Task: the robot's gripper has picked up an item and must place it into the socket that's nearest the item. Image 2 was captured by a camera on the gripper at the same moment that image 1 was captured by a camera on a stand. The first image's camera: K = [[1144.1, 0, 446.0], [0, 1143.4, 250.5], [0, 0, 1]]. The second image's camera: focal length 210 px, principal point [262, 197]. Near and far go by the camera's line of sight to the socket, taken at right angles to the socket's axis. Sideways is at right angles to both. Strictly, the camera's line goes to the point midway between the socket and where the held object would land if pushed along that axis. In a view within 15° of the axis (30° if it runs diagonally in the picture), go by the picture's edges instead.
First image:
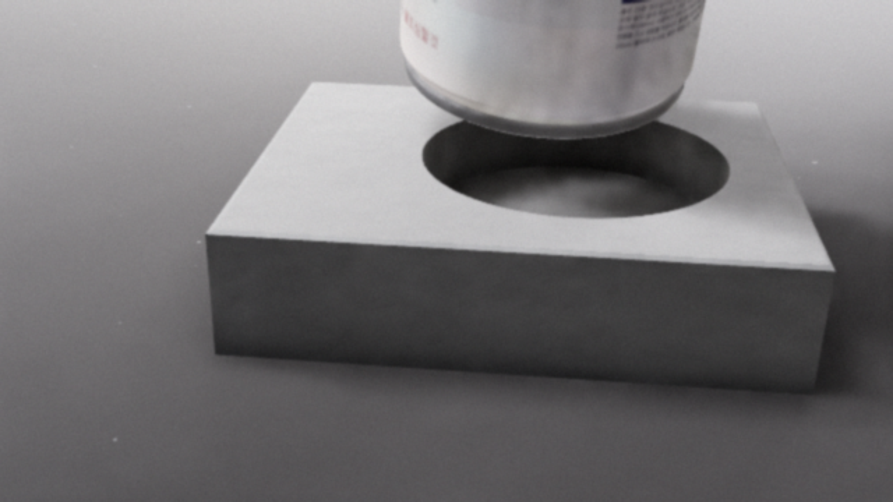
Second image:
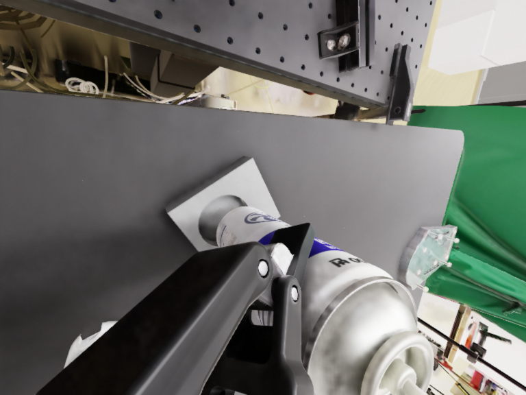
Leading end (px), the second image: [242, 232]
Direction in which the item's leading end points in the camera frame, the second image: [-0.38, -0.12, 0.92]
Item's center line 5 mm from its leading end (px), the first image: [545, 45]
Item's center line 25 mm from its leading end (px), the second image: [249, 238]
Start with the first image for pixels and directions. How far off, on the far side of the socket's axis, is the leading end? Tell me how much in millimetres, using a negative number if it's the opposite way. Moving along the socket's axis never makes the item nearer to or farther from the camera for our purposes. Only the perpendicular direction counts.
+16.1
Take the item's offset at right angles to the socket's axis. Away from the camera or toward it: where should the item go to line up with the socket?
Toward it
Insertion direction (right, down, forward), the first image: [-0.02, 0.90, 0.43]
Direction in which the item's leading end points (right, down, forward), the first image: [-0.04, 0.80, 0.60]
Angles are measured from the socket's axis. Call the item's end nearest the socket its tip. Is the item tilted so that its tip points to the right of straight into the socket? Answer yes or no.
no
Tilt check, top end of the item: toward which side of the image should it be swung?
Left
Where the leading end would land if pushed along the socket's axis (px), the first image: [540, 128]
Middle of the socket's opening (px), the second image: [226, 221]
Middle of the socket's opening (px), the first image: [574, 156]
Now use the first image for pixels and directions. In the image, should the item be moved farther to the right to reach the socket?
Yes
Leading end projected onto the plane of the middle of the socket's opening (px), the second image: [237, 227]
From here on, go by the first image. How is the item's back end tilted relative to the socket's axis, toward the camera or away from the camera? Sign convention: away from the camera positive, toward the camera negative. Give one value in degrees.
-11
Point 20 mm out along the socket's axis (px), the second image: [232, 227]
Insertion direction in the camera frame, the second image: [-0.50, -0.25, 0.83]
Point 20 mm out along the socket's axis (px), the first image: [581, 59]
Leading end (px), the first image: [543, 67]
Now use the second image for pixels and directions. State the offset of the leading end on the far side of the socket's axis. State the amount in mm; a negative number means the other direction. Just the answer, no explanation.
+17.3
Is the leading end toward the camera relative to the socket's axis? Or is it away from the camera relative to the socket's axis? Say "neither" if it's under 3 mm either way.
Away
